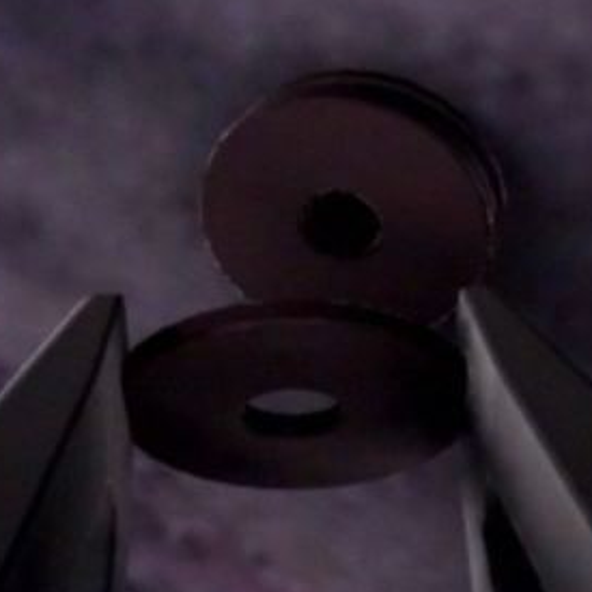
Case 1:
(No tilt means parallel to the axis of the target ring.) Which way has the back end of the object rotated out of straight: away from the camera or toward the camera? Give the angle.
Away from the camera, 18.3°
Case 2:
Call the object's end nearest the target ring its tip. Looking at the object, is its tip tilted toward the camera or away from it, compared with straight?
toward
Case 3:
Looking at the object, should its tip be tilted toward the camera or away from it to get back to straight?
away
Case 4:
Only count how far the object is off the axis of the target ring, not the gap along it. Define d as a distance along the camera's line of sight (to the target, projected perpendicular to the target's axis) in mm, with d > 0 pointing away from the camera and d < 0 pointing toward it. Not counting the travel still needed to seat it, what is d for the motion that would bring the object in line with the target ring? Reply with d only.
2.4
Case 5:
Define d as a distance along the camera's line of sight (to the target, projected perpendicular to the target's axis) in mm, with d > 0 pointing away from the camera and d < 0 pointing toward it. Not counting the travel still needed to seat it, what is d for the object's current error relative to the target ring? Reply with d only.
-2.4
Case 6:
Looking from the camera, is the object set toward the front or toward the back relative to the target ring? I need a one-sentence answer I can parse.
It is set toward the front.
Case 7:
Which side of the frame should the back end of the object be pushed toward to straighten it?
Left
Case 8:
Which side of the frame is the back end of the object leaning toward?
Right
